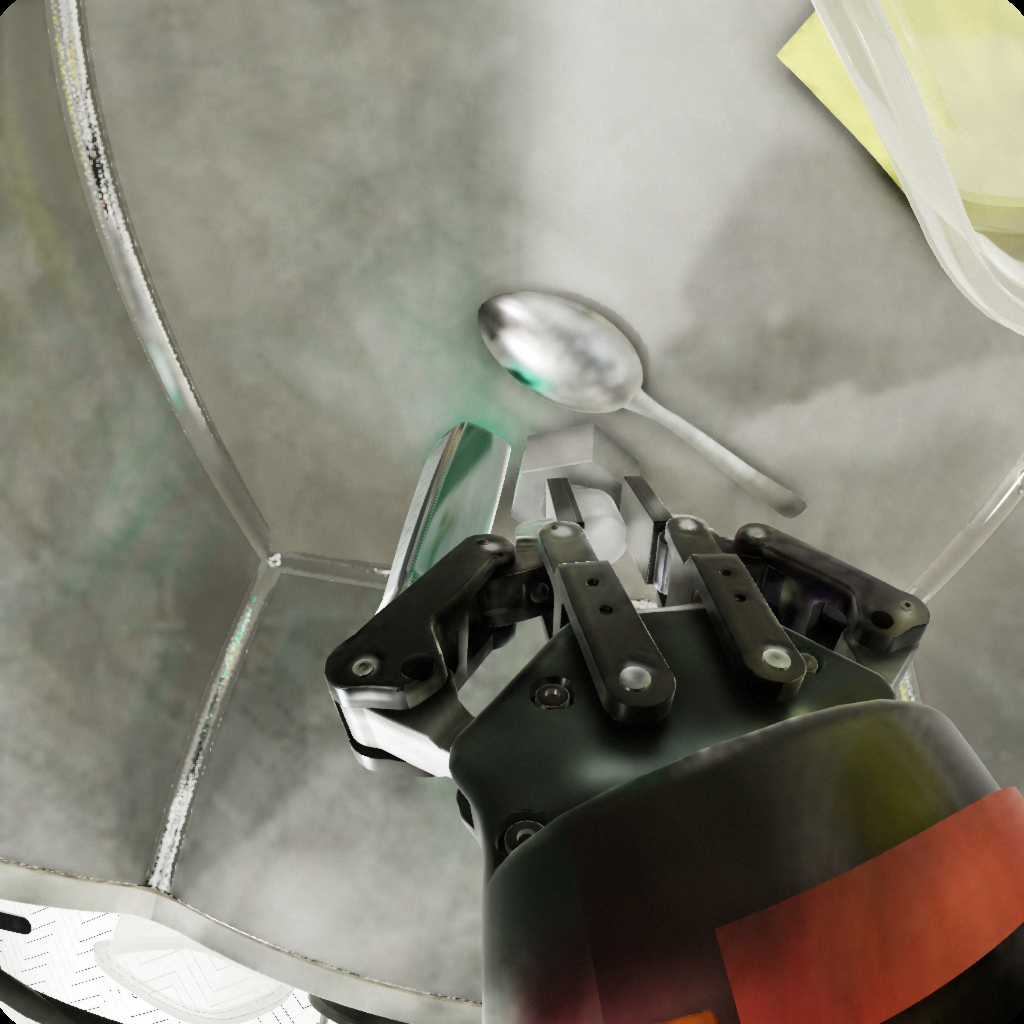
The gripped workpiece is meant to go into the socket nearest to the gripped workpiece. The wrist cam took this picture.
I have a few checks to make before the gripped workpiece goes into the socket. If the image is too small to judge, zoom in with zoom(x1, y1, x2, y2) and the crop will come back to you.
zoom(520, 430, 670, 580)
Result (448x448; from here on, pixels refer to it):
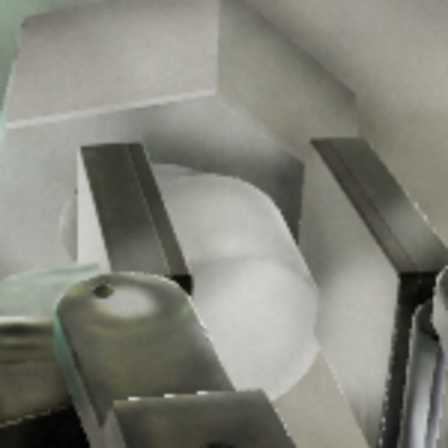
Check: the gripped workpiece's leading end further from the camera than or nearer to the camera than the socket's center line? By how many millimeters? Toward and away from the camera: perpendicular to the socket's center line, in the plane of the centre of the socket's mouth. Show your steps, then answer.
Leading end at (196, 256), socket at (160, 234)
Gap along the axis ≈ 4.4 mm
Pushed straight in, it lands at (198, 229)
Its miss has a component of 7.3 px nearer to the camera
Scale that way ≈ 5.22 px/mm
Offset = 7.3 / 5.22 = 1.4 mm
So: nearer, 1.4 mm
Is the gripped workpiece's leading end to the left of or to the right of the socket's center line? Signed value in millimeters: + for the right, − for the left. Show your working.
Leading end at (196, 256), socket at (160, 234)
Gap along the axis ≈ 4.4 mm
Pushed straight in, it lands at (198, 229)
Its miss has a component of 37.7 px to the right
Scale that way ≈ 7.89 px/mm
Offset = 37.7 / 7.89 = 4.8 mm
So: +4.8
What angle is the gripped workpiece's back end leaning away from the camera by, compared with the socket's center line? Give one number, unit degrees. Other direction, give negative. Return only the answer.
-17
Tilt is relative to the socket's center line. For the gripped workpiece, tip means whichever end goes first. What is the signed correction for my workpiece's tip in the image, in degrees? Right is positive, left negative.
14°
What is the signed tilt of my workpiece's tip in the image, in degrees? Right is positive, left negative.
-14°
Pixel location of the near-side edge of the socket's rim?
(163, 164)
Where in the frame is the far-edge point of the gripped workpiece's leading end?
(197, 332)
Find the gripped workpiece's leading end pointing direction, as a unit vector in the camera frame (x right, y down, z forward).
[-0.09, -0.53, 0.85]
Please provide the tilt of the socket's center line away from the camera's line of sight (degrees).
49 deg
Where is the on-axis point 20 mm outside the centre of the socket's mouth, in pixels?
(149, 361)
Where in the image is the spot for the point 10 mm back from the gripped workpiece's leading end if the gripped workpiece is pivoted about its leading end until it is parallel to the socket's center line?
(192, 319)
